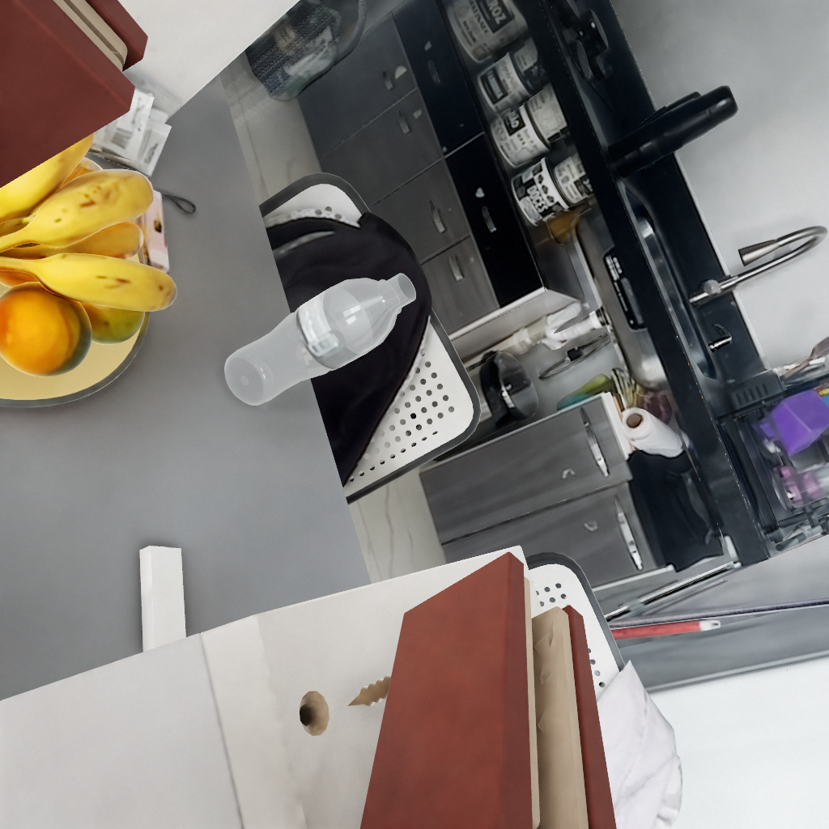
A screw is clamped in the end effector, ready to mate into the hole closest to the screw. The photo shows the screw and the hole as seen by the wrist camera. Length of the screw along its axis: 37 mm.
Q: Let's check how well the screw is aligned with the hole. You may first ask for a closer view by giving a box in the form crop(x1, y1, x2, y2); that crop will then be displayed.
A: crop(270, 630, 400, 760)
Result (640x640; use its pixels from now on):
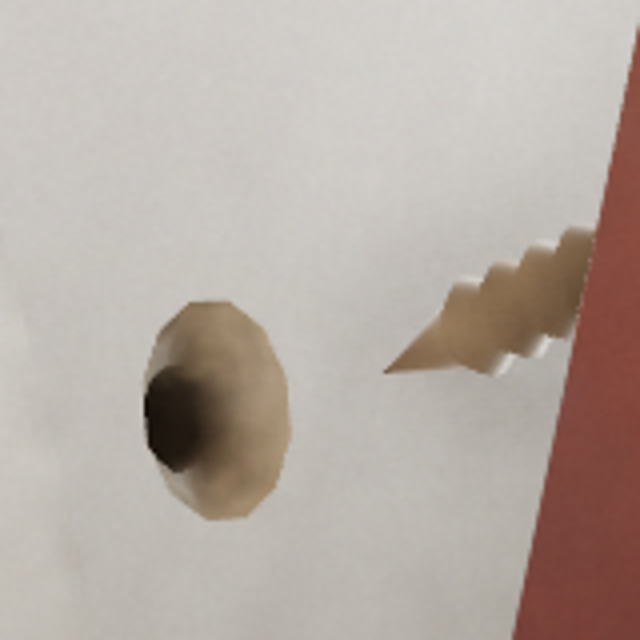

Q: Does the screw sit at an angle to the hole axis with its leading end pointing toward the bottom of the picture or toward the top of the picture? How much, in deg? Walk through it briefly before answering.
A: Leading end at [382, 373]
10 mm back along its center line: [587, 274]
If it were straight, that would be at [595, 324]
The difference has a component of 50.8 px toward the top of the picture
At about 30.13 px/mm, that's 50.8 / 30.13 = 1.7 mm
Its back end leans asin(1.7 / 10) = 10° that way, so its leading end points toward the bottom of the picture
Answer: Down, 10°

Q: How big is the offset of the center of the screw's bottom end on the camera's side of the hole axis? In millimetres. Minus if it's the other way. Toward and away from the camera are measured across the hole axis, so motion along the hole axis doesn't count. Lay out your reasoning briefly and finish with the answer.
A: Leading end at [382, 373], hole at [218, 408]
Gap along the axis ≈ 5.8 mm
Pushed straight in, it lands at [266, 399]
Its miss has a component of 49.7 px further from the camera
Scale that way ≈ 18.92 px/mm
Offset = 49.7 / 18.92 = 2.6 mm
Answer: -2.6
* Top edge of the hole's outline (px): [203, 315]
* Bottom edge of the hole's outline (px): [232, 504]
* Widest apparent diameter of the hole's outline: 188 px
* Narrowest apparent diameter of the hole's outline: 123 px
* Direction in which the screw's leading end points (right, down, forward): [-0.76, 0.51, 0.40]
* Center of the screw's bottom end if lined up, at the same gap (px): [334, 382]
